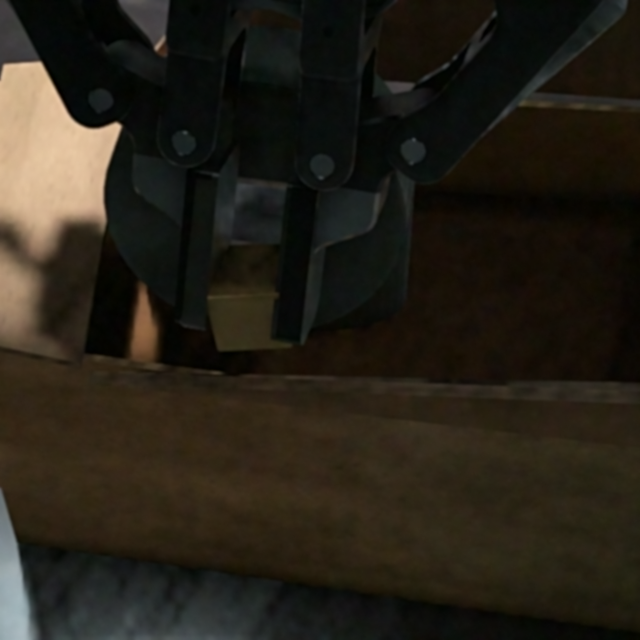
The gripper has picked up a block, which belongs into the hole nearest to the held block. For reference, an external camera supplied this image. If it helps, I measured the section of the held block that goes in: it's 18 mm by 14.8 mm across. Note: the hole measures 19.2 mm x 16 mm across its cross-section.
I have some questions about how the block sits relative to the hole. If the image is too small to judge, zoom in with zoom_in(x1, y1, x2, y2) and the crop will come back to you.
zoom_in(190, 140, 410, 360)
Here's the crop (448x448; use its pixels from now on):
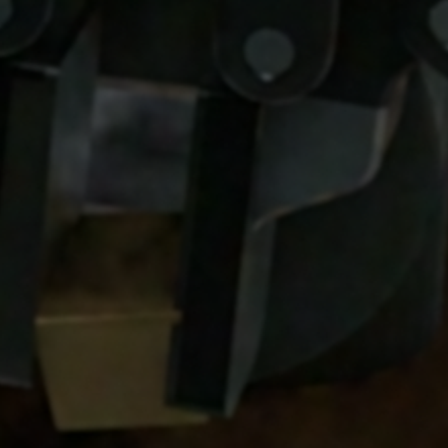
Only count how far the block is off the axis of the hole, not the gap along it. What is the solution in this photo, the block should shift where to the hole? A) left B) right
A
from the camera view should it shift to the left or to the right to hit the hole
to the left
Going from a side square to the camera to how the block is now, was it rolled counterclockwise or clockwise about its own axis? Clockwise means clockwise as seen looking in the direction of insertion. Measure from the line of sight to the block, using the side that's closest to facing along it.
counterclockwise
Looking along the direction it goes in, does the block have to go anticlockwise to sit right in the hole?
No
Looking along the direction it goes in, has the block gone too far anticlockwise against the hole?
Yes
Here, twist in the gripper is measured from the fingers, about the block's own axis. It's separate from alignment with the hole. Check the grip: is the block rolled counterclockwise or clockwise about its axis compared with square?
counterclockwise
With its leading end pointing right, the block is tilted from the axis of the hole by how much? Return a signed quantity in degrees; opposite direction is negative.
6.4
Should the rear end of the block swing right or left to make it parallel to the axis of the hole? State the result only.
right
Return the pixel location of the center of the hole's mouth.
(129, 151)
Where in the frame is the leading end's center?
(155, 266)
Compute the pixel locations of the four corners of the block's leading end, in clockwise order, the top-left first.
(65, 211), (221, 208), (246, 321), (92, 322)
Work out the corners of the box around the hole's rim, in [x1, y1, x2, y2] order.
[43, 82, 217, 218]
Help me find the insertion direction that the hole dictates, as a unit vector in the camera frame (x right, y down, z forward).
[0.12, -0.61, 0.79]
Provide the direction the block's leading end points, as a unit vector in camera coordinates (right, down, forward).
[0.23, -0.59, 0.77]
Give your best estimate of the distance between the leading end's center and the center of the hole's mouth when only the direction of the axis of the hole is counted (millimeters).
20.6 mm
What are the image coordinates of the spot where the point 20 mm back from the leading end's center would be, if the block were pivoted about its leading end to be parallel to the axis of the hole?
(129, 378)
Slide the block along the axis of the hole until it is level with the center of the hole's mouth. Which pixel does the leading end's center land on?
(181, 158)
